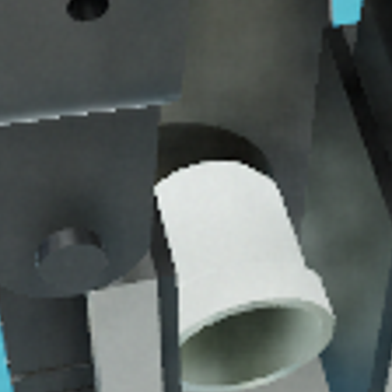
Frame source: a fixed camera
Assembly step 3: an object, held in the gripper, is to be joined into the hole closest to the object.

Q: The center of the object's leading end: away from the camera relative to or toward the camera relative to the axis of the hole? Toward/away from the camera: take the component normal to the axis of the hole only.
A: toward
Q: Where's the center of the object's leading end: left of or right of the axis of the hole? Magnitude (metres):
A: right, 0.0030 m
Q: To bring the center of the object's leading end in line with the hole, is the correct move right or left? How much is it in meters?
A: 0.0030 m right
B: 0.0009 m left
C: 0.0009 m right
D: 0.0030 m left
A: D
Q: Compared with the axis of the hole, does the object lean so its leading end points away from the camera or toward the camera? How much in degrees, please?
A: toward, 7°
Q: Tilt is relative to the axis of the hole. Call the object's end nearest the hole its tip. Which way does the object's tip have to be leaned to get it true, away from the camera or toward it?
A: Away
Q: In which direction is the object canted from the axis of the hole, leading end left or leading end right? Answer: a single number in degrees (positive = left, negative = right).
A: 6
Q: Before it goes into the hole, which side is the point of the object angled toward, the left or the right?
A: It's angled toward the left.
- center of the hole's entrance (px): x=170, y=193
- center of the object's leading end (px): x=202, y=197
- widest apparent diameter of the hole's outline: 207 px
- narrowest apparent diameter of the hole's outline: 131 px
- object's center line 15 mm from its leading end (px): x=241, y=331
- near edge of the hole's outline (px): x=159, y=124
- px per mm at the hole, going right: 10.1
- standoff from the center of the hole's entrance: 0.0040 m
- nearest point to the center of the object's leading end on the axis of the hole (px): x=175, y=225
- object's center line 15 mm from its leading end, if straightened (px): x=223, y=325
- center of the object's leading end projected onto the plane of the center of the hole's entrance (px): x=197, y=165
